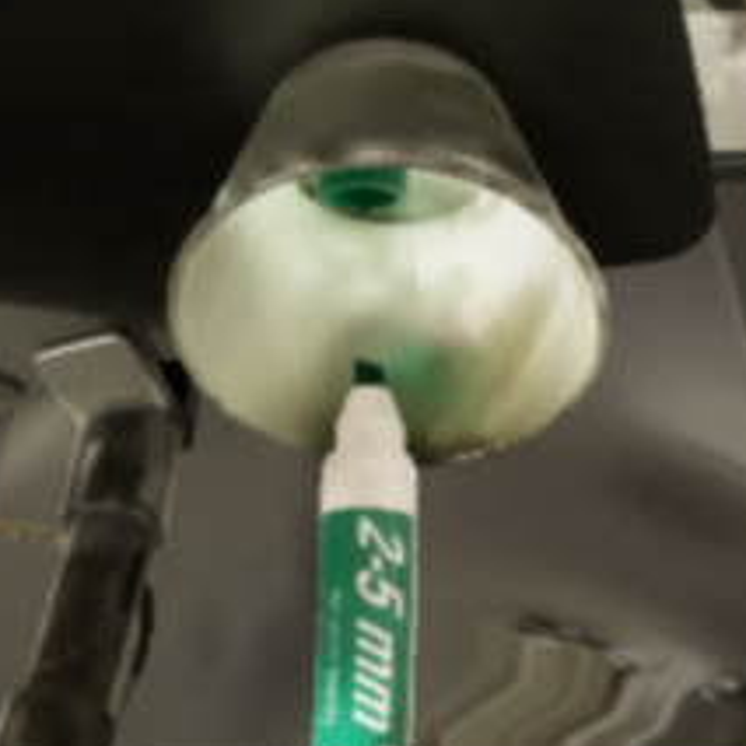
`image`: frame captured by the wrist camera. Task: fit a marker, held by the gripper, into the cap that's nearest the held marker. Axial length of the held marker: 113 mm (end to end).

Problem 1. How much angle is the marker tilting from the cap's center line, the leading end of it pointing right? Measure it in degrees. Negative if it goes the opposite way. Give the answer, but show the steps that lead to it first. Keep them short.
Leading end at (366, 360)
50 mm back along its center line: (362, 626)
If it were straight, that would be at (364, 627)
The difference has a component of 1.6 px left
At about 5.56 px/mm, that's 1.6 / 5.56 = 0.3 mm
Its rear end leans asin(0.3 / 50) = 0° that way
Answer: 0
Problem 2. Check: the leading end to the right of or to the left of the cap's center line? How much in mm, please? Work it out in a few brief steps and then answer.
Leading end at (366, 360), cap at (363, 198)
Gap along the axis ≈ 29.7 mm
Pushed straight in, it lands at (363, 210)
Its miss has a component of 0.1 px right
Scale that way ≈ 5.56 px/mm
Offset = 0.1 / 5.56 = 0.0 mm
Answer: 0.0 mm
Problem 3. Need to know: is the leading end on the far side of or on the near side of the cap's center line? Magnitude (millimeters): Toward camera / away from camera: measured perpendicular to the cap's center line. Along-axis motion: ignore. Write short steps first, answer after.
Leading end at (366, 360), cap at (363, 198)
Gap along the axis ≈ 29.7 mm
Pushed straight in, it lands at (363, 210)
Its miss has a component of 12.2 px to the far side
Scale that way ≈ 1.72 px/mm
Offset = 12.2 / 1.72 = 7.1 mm
Answer: 7.1 mm to the far side
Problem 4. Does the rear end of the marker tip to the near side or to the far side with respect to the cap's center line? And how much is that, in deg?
13 degrees to the near side
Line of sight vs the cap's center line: 70 degrees
